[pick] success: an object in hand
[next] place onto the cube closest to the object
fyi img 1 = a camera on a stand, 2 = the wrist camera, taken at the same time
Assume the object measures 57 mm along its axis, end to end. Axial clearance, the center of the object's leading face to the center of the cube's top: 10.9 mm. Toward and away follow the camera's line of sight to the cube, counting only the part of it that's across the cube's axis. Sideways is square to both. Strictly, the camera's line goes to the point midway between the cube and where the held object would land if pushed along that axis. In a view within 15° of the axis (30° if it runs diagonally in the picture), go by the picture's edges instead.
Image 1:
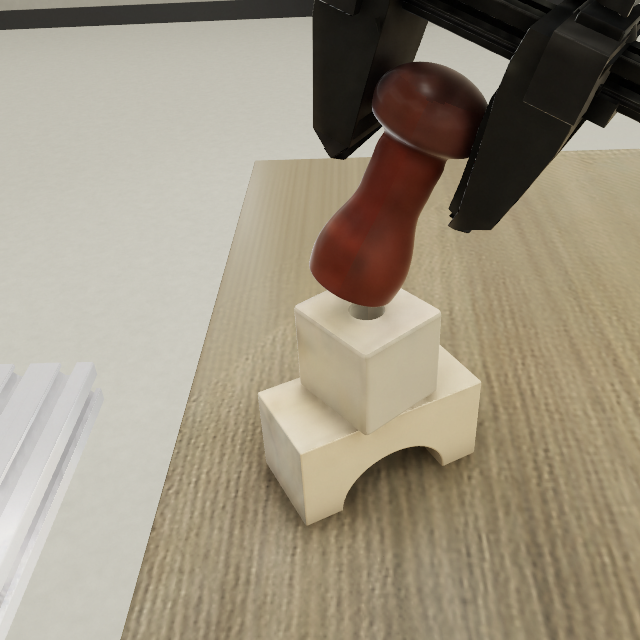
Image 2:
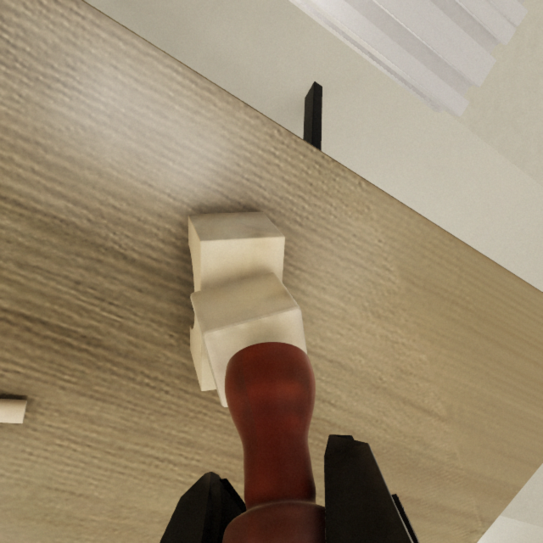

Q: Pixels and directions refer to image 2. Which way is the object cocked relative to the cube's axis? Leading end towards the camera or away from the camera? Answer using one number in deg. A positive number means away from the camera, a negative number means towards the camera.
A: -17
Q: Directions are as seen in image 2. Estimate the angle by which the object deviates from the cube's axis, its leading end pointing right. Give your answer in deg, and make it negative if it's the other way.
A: 18
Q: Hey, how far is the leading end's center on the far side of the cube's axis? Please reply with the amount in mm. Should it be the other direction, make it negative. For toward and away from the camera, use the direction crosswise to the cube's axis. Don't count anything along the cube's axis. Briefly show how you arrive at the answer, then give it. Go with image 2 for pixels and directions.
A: Image 2: leading end at (268,365), cube at (260,360)
Image 1: leading end at (350,280), cube at (367,307)
Let g be the gap along the axis, d the offset away from image 2's camera, and s the offset to the right in image 2
s ≈ 1.4 mm
In image 2 it looks 2.3 mm out along the axis: 0.6 g + 0.8 d - 0.01 s = 2.3
In image 1 it looks 7.1 mm out along the axis: 0.83 g + 0.45 d + 0.33 s = 7.1
Solving: g = 10.8 mm, d = -5.2 mm
Answer: -5.2
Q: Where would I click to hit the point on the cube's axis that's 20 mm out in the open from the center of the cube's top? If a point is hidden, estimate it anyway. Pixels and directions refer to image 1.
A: (366,243)
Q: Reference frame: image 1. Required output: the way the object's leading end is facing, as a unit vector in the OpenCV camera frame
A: [-0.37, 0.78, 0.51]
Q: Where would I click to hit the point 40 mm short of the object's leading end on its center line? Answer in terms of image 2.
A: (281,513)
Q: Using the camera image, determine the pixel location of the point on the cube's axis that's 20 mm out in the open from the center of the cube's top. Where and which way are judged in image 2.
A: (279,400)
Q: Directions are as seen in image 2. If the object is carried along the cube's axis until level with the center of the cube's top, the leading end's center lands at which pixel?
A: (258,345)
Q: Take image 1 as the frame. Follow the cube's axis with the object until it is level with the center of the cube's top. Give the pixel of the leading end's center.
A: (351,315)
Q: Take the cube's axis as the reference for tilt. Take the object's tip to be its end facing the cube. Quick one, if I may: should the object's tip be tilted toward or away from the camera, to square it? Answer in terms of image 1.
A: Away
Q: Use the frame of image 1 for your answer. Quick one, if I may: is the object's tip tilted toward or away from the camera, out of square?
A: Toward
